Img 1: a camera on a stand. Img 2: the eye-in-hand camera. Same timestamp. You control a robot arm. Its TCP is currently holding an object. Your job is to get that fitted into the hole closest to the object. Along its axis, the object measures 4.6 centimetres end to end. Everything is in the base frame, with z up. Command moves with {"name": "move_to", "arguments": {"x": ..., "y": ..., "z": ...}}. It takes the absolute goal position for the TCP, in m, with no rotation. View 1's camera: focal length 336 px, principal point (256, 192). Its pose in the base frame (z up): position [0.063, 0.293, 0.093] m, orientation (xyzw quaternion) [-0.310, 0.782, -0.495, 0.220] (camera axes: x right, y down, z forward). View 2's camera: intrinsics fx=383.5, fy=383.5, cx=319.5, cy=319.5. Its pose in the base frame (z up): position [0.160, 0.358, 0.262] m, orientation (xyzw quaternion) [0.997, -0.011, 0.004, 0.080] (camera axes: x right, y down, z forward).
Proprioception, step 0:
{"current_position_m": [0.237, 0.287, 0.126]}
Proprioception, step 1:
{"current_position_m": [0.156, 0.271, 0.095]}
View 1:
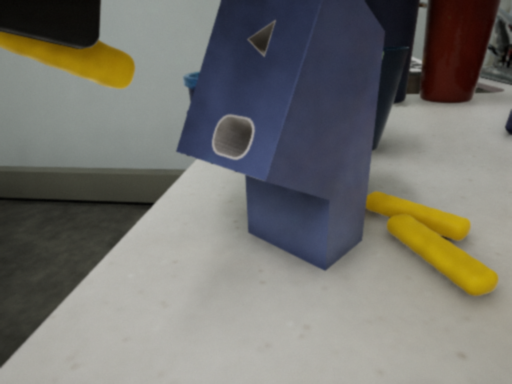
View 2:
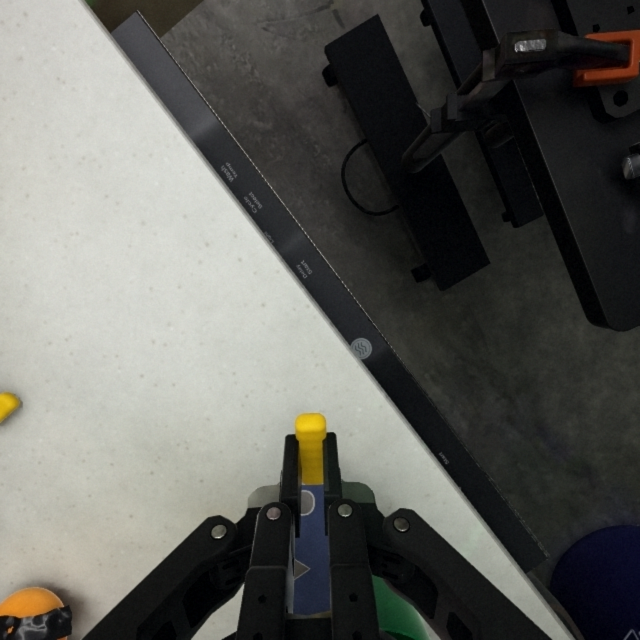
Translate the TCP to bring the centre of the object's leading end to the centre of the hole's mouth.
{"name": "move_to", "arguments": {"x": 0.146, "y": 0.243, "z": 0.073}}

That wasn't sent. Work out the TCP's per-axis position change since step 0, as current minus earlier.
[-0.081, -0.016, -0.031]

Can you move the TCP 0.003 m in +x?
{"name": "move_to", "arguments": {"x": 0.159, "y": 0.271, "z": 0.095}}
